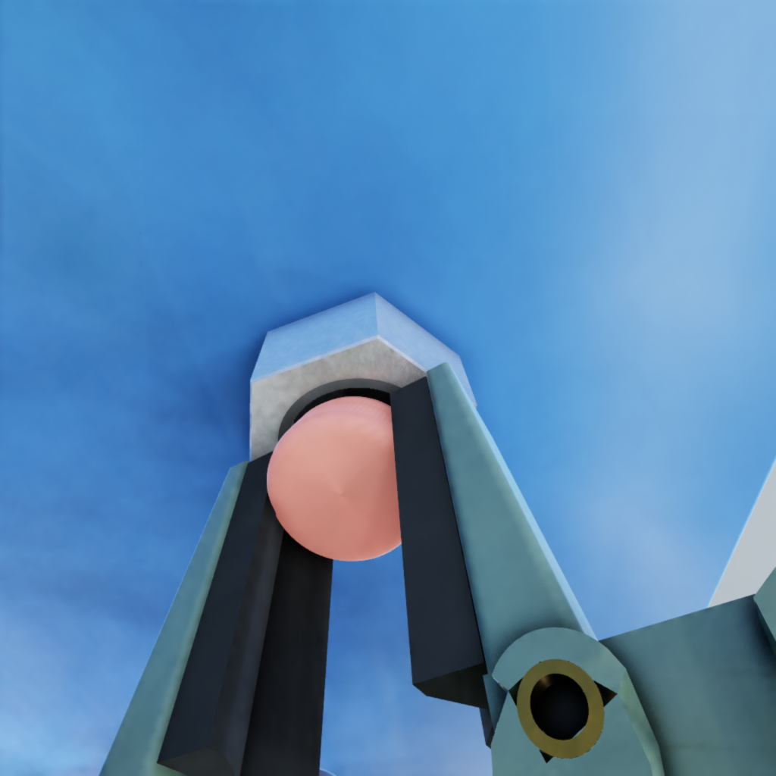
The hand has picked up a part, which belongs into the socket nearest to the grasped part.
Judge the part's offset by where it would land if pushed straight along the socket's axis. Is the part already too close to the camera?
Yes

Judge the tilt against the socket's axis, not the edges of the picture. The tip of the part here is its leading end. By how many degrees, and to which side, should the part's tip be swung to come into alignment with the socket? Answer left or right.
11 degrees, left

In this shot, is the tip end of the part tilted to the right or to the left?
It's tilted to the right.

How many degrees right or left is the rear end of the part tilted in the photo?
11° left.

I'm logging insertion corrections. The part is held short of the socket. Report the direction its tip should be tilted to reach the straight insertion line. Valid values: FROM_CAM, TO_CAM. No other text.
TO_CAM
